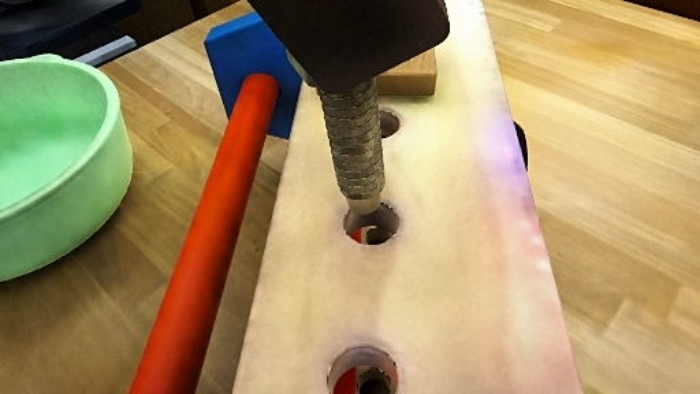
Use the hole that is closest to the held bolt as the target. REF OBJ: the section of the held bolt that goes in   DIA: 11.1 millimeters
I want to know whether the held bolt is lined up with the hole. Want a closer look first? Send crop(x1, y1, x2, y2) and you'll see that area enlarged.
crop(230, 70, 480, 320)
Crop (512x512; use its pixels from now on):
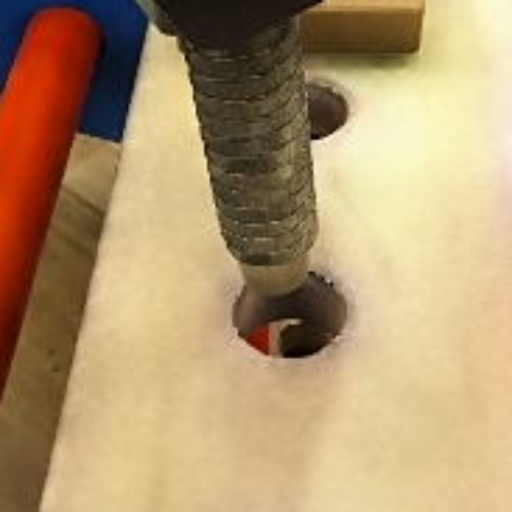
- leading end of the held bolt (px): [276, 271]
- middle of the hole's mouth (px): [289, 311]
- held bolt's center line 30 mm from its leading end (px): [247, 77]
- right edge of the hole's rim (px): [345, 309]
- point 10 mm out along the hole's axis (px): [288, 259]
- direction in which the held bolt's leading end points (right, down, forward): [0.12, 0.65, 0.75]
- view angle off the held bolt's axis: 40°
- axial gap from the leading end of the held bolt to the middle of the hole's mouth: 7 mm
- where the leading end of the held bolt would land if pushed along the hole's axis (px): [277, 310]
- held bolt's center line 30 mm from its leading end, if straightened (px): [268, 71]
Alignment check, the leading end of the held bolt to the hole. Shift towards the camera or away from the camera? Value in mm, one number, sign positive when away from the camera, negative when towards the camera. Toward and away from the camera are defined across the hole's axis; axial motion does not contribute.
0
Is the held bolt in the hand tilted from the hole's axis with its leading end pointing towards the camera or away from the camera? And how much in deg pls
away, 1°
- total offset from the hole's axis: 2 mm
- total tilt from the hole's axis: 4°
